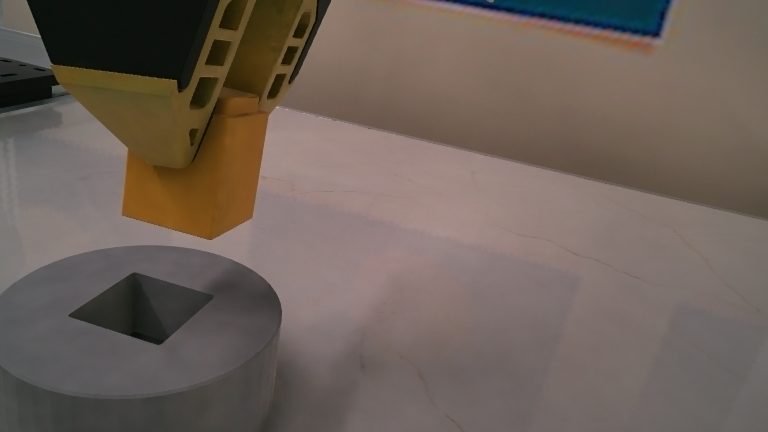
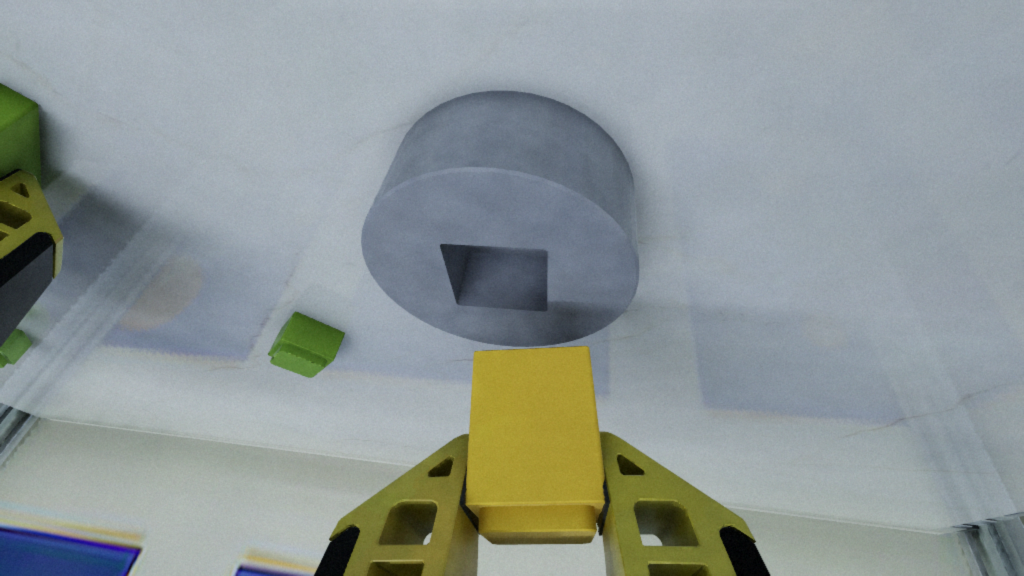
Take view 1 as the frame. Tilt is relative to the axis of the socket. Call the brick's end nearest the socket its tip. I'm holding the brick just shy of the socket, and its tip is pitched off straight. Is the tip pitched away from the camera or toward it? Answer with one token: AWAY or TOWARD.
TOWARD
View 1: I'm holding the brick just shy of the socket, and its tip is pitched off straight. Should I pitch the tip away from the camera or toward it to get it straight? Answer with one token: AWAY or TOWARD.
AWAY
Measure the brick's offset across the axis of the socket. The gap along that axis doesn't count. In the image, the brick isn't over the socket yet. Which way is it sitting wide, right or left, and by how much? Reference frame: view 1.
Right, 13.6 mm
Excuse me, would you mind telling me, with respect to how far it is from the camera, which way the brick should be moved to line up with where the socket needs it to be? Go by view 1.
Nearer the camera
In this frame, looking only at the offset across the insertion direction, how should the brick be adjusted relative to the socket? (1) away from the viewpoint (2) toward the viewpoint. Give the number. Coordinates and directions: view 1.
2
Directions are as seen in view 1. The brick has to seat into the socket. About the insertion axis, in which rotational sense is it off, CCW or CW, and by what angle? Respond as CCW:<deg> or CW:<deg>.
CCW:2
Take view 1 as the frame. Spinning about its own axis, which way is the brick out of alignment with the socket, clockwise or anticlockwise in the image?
It's out anticlockwise.
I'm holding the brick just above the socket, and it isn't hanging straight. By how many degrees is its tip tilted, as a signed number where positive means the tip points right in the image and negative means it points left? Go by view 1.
-5°
